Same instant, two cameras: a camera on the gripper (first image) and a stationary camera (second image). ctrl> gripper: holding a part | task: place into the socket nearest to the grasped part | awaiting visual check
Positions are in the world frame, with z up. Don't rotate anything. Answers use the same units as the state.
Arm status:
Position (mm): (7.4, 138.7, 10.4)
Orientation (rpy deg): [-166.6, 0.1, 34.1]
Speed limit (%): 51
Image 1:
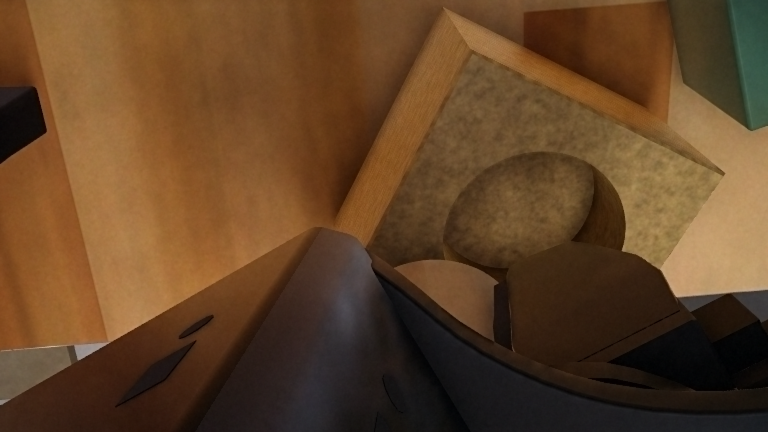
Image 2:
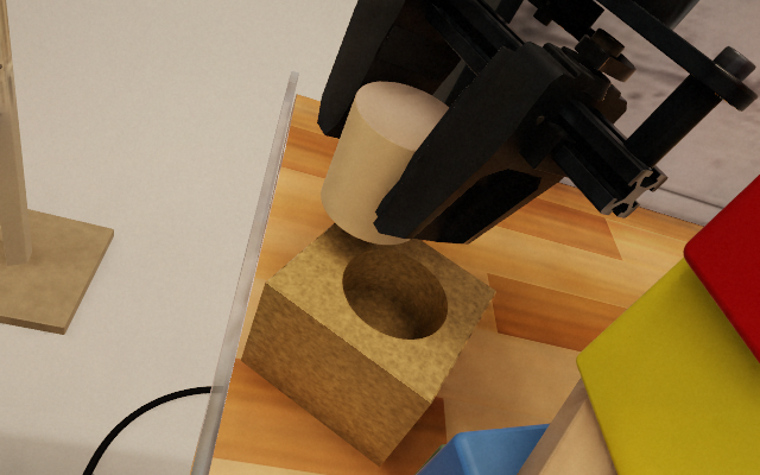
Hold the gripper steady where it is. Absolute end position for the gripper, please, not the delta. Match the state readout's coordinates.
(7.4, 138.7, 10.4)
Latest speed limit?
51%
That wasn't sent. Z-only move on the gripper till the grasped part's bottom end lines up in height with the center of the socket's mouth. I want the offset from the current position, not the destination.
(0.0, 0.0, -10.6)
